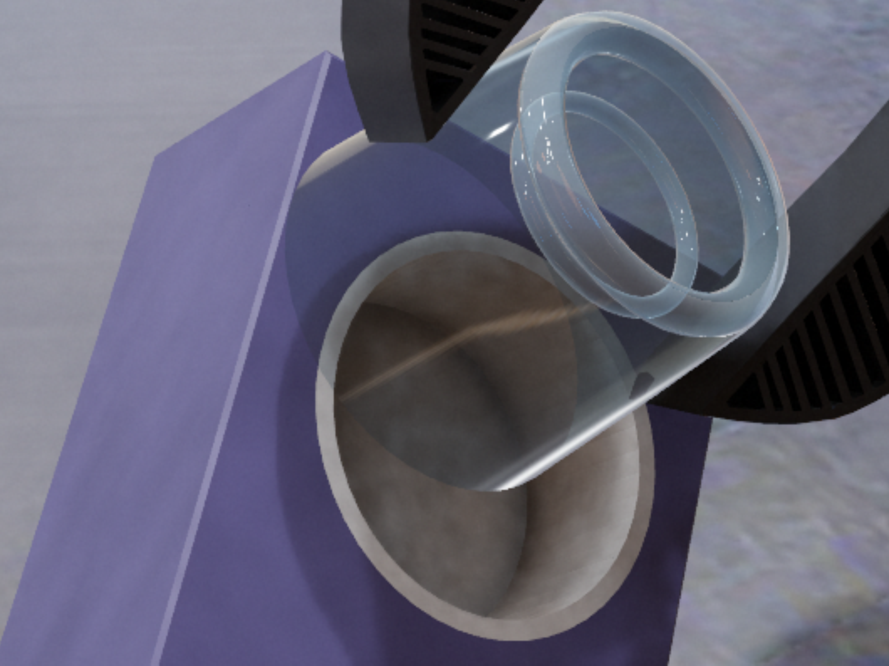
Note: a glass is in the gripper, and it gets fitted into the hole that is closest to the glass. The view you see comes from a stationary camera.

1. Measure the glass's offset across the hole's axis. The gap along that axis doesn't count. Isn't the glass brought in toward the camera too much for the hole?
Yes

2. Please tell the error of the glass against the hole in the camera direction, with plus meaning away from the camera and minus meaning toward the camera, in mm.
-11.7 mm

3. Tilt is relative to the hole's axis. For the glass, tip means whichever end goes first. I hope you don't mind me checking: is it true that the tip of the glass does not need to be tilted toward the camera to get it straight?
Yes

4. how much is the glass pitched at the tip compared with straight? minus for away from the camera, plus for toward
+11°

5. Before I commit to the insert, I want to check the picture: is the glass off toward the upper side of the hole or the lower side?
It's off toward the upper side in the picture.

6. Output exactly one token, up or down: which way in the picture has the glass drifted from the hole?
up

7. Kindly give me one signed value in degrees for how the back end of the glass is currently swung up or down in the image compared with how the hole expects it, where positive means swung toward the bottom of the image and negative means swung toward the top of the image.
-6°
